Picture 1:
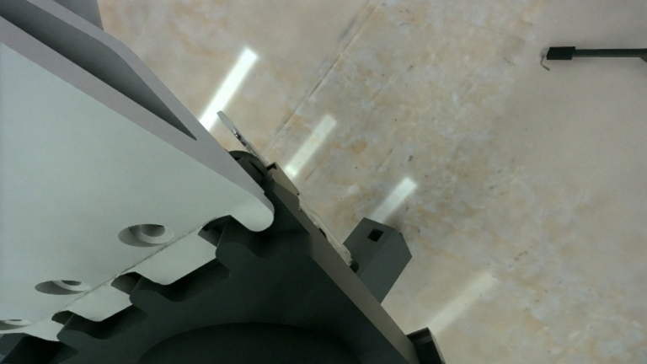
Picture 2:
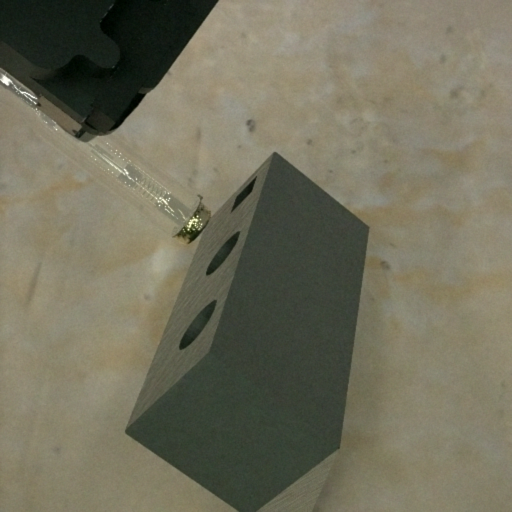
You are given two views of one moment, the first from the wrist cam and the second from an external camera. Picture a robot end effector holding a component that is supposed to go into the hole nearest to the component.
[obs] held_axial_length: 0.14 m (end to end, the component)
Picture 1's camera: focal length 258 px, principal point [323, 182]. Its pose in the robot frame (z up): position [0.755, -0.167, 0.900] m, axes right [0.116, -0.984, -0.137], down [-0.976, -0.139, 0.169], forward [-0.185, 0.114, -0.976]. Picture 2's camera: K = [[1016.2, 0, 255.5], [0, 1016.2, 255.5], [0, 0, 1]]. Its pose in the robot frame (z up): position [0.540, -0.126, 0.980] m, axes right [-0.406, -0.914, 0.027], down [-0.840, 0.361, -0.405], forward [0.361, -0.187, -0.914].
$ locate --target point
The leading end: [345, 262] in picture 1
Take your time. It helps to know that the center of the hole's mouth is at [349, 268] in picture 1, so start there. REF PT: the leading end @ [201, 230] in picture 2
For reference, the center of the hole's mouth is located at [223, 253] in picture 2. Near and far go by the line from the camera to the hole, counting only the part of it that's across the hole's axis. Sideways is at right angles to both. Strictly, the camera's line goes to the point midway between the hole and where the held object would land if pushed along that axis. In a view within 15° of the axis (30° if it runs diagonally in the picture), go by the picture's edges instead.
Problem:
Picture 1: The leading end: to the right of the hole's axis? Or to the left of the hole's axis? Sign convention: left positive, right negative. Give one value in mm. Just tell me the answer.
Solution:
-0.5
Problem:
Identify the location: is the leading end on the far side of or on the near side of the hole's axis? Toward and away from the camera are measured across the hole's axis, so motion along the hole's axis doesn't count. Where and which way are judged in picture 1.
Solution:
near side
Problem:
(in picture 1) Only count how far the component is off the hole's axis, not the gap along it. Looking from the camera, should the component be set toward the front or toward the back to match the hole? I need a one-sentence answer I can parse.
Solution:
It should be set toward the back.
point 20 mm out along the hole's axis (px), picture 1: [338, 254]
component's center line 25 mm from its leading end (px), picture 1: [330, 243]
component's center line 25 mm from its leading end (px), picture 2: [132, 177]
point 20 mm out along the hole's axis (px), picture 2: [169, 212]
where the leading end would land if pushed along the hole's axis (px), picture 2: [226, 249]
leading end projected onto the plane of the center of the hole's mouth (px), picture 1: [351, 269]
